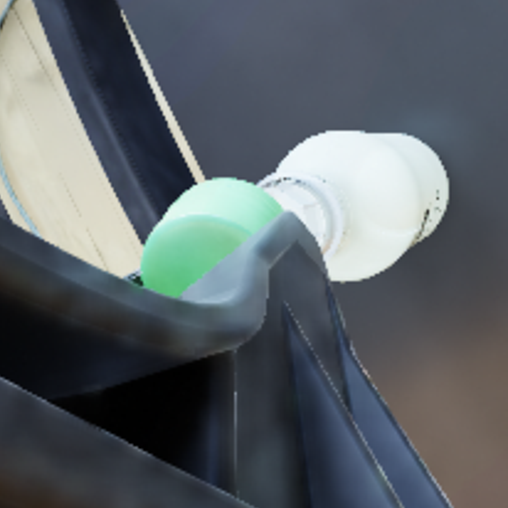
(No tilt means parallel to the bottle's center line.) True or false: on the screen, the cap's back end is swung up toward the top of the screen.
False

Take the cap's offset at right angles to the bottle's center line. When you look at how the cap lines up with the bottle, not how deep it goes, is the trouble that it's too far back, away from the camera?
No

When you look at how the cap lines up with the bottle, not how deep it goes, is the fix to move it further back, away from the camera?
Yes

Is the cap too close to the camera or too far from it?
Too close
